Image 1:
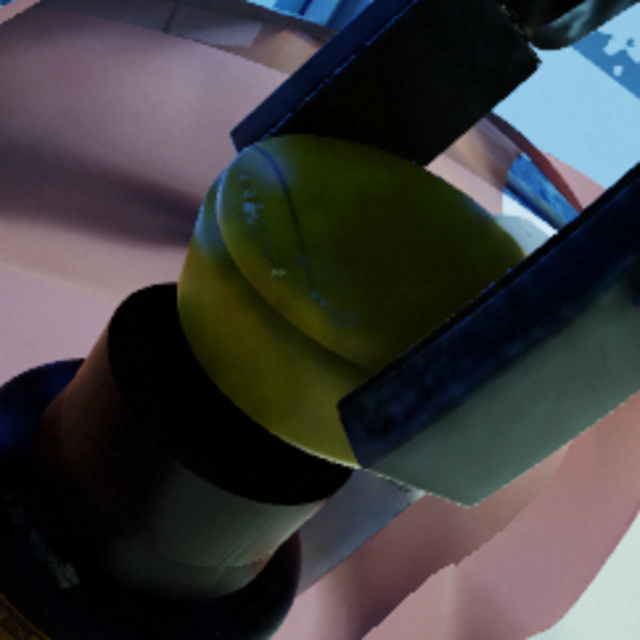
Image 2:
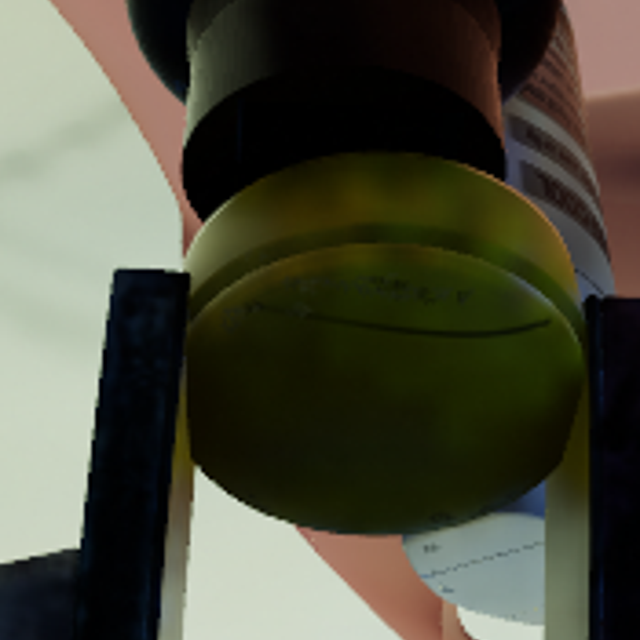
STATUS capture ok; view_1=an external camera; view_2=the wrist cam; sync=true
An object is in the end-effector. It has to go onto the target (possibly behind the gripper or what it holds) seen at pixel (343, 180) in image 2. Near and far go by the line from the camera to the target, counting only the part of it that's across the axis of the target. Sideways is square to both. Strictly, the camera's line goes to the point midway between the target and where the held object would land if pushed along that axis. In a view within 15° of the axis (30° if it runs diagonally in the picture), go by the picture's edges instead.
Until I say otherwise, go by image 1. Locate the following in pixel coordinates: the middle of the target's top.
[240, 384]

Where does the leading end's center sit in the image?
[344, 330]

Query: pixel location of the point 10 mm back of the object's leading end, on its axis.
[381, 266]

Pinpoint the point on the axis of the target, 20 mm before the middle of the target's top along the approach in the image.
[344, 252]

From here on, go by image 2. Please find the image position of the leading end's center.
[377, 310]

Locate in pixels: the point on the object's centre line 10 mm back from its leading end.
[378, 383]

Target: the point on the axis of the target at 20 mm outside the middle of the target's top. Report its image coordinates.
[343, 354]

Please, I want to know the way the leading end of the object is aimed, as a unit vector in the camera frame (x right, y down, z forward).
[0.01, -0.66, 0.75]

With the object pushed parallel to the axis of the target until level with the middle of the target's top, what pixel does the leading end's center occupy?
[376, 248]

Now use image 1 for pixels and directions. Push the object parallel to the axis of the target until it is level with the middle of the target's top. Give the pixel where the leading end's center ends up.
[307, 373]

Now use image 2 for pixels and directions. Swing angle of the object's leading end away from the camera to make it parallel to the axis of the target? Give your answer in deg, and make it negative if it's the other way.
-11.5

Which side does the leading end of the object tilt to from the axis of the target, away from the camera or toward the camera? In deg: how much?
away, 11.5°

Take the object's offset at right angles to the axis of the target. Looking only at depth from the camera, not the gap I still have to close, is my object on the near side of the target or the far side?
It's on the far side.

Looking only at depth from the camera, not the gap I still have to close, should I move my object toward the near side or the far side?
Toward the near side.

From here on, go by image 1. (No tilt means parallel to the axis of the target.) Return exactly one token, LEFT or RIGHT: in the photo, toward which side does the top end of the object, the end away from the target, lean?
LEFT
